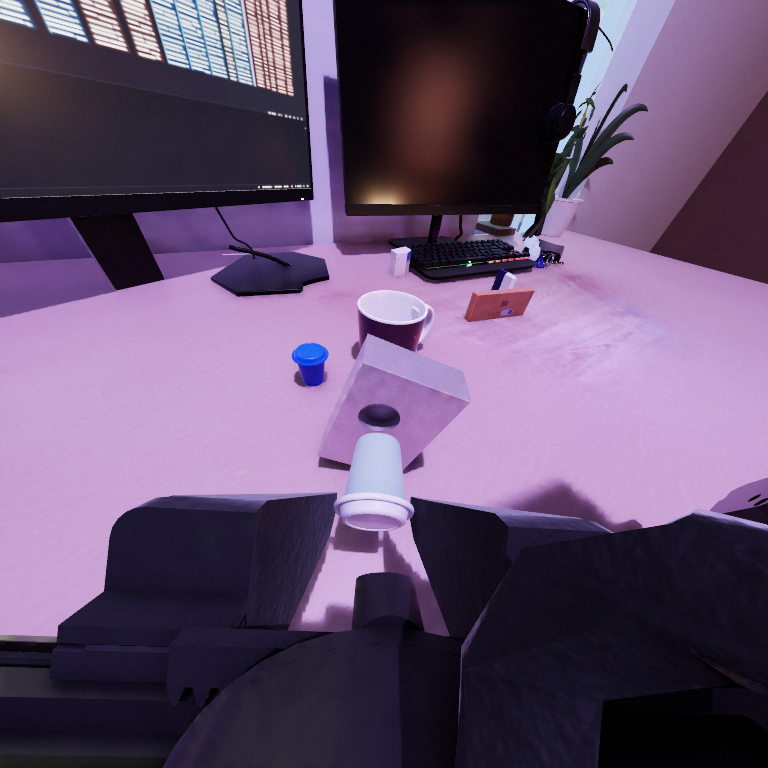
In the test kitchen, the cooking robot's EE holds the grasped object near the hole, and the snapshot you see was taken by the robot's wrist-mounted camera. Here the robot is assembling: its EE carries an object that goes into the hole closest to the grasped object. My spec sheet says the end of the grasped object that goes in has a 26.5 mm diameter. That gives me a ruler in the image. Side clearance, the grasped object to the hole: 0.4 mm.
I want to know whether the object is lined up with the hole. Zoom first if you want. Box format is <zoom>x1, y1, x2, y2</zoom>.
<zoom>280, 370, 460, 550</zoom>
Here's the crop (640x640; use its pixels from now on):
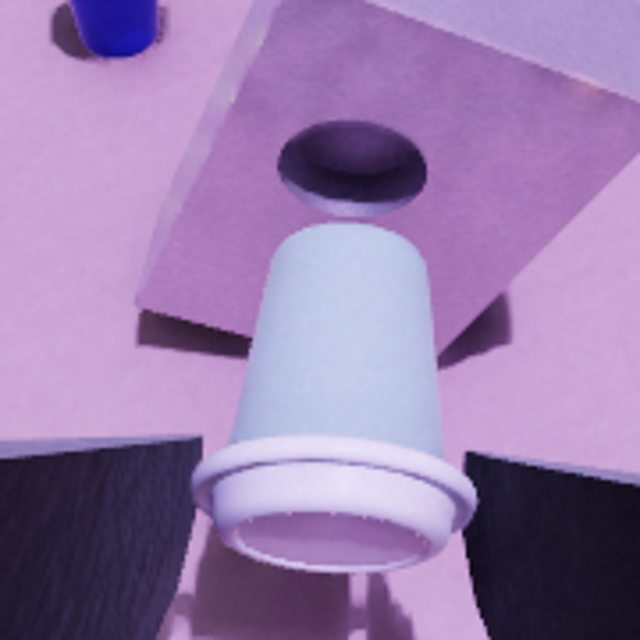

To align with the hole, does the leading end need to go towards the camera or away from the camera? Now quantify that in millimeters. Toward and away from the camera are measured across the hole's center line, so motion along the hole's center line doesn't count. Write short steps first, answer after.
Leading end at [349, 260], hole at [352, 171]
Gap along the axis ≈ 22.2 mm
Pushed straight in, it lands at [358, 155]
Its miss has a component of 16.0 px towards the camera
Scale that way ≈ 3.59 px/mm
Offset = 16.0 / 3.59 = 4.5 mm
Final answer: away, 4.5 mm

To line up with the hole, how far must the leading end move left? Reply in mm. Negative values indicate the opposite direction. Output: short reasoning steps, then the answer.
Leading end at [349, 260], hole at [352, 171]
Gap along the axis ≈ 22.2 mm
Pushed straight in, it lands at [358, 155]
Its miss has a component of 4.8 px right
Scale that way ≈ 5.52 px/mm
Offset = 4.8 / 5.52 = 0.9 mm
Final answer: +0.9

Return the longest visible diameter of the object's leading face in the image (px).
152 px

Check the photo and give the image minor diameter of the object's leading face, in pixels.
79 px

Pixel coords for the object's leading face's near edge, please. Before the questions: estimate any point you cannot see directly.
[353, 218]

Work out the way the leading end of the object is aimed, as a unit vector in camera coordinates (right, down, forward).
[0.05, -0.72, 0.69]

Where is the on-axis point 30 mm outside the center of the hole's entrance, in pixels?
[339, 317]

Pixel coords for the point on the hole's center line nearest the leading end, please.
[343, 275]

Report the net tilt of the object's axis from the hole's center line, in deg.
4°
